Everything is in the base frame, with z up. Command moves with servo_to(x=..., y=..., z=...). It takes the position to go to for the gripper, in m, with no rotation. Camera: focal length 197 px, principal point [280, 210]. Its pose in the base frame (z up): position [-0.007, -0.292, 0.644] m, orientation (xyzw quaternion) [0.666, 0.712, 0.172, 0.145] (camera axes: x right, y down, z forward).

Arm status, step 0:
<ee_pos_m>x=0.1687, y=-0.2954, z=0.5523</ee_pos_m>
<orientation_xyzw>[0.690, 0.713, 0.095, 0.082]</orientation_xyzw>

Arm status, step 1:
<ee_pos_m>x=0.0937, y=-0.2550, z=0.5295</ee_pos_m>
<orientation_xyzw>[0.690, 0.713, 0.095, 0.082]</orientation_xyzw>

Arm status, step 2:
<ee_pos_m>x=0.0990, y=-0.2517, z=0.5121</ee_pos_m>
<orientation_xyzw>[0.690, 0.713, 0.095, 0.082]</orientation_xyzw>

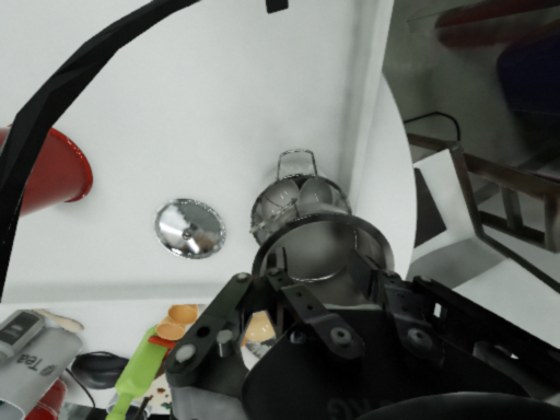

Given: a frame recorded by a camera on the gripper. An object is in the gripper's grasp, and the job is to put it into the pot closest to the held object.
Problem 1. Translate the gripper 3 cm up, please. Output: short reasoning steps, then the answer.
Now at x=0.0990, y=-0.2517, z=0.5121
Move by x=0.0000, y=0.0000, z=0.0300
x: 0.0990 + 0.0000 = 0.0990
y: -0.2517 + 0.0000 = -0.2517
z: 0.5121 + 0.0300 = 0.5421
Final answer: servo_to(x=0.0990, y=-0.2517, z=0.5421)
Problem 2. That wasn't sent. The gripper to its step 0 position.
servo_to(x=0.1687, y=-0.2954, z=0.5523)
